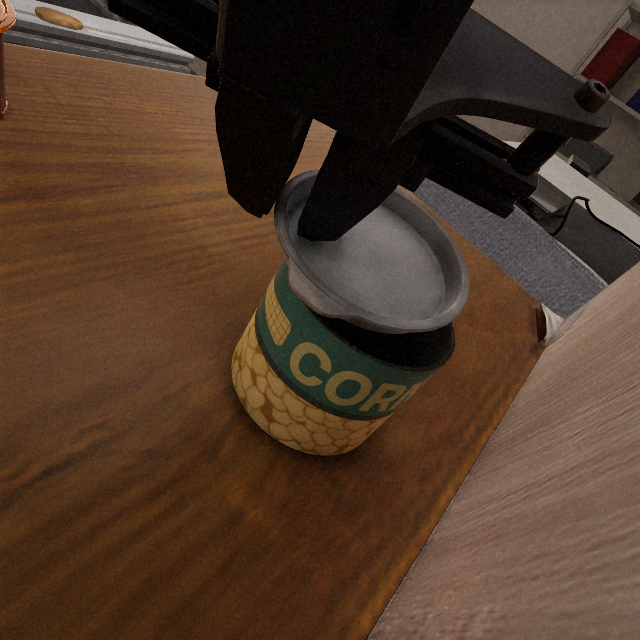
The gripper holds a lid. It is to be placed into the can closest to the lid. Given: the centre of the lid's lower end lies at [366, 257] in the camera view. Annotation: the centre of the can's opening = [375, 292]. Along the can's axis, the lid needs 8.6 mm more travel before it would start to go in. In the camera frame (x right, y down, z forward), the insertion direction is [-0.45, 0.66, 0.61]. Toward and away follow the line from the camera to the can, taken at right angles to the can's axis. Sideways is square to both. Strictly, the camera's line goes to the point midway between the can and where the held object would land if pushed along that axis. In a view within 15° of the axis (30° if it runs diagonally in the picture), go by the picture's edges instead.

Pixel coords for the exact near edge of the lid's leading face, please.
[325, 310]
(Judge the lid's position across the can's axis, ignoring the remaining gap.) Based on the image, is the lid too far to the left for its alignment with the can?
Yes
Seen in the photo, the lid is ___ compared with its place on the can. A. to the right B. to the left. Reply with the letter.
B
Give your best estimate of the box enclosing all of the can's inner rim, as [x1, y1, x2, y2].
[291, 232, 451, 367]
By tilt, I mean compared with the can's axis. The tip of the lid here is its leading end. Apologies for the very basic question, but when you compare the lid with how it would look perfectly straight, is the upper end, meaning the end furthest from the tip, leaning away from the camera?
No
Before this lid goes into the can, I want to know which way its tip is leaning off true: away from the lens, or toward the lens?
Away from the lens
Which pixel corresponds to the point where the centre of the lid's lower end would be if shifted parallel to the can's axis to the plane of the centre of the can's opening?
[353, 276]
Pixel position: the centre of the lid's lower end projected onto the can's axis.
[389, 274]
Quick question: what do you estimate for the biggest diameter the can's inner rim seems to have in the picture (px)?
188 px
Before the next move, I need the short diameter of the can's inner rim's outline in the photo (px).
96 px
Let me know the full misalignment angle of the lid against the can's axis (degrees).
11 degrees
